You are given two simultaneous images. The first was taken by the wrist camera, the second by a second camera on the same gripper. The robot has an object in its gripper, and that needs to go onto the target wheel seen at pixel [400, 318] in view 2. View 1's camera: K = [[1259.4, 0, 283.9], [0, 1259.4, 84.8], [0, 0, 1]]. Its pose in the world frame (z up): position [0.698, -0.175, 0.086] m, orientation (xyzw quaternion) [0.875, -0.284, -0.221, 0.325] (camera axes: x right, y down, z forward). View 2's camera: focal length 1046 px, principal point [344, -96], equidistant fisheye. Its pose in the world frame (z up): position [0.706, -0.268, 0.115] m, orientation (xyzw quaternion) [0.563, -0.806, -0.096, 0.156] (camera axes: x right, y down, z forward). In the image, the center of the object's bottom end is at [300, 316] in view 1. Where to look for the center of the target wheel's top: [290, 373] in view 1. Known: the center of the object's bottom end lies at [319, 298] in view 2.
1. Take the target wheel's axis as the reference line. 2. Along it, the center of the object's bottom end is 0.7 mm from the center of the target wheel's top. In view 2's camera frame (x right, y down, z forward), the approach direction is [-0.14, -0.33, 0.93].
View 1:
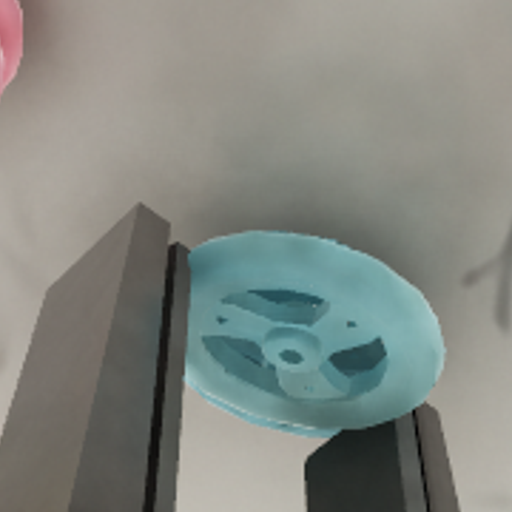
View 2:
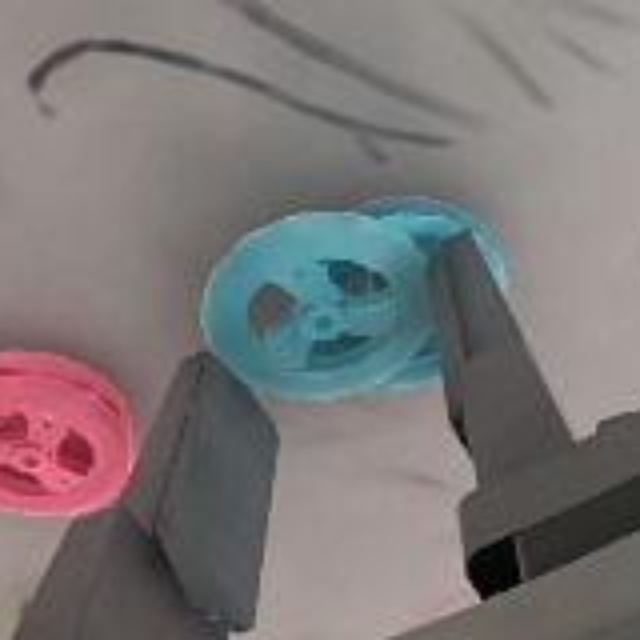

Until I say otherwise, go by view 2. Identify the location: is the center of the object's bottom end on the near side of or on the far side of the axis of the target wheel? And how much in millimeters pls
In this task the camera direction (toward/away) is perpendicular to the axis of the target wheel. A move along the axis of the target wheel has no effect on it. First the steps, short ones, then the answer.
View 2: leading end at [319, 298], target wheel at [400, 318]
View 1: leading end at [300, 316], target wheel at [290, 373]
Let g be the gap along the axis, d the offset away from view 2's camera, and s the offset to the right in view 2
s ≈ -9.8 mm
In view 2 it looks -5.4 mm out along the axis: 0.69 g + 0.72 d + 0.04 s = -5.4
In view 1 it looks -0.3 mm across the axis (right is positive): -0.77 d + 0.63 s = -0.3
Solving: g = 0.7 mm, d = -7.6 mm
=> Near side, 7.6 mm

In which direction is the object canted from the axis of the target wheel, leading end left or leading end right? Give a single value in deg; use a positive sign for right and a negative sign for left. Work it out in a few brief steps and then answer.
Leading end at [319, 298]
10 mm back along its center line: [328, 349]
If it were straight, that would be at [329, 350]
The difference has a component of 0.5 px left
At about 8.16 px/mm, that's 0.5 / 8.16 = 0.1 mm
Its rear end leans asin(0.1 / 10) = 1° that way, so its leading end points right
=> 1
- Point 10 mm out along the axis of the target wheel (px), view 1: [271, 453]
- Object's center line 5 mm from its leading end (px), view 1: [291, 356]
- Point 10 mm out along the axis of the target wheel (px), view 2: [415, 369]
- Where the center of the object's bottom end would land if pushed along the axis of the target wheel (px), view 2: [318, 295]
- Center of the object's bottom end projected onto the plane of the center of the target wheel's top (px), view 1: [301, 311]

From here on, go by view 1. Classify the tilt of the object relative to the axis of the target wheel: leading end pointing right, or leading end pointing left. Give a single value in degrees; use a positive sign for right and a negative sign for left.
0

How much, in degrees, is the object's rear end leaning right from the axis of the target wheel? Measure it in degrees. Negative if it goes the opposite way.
0
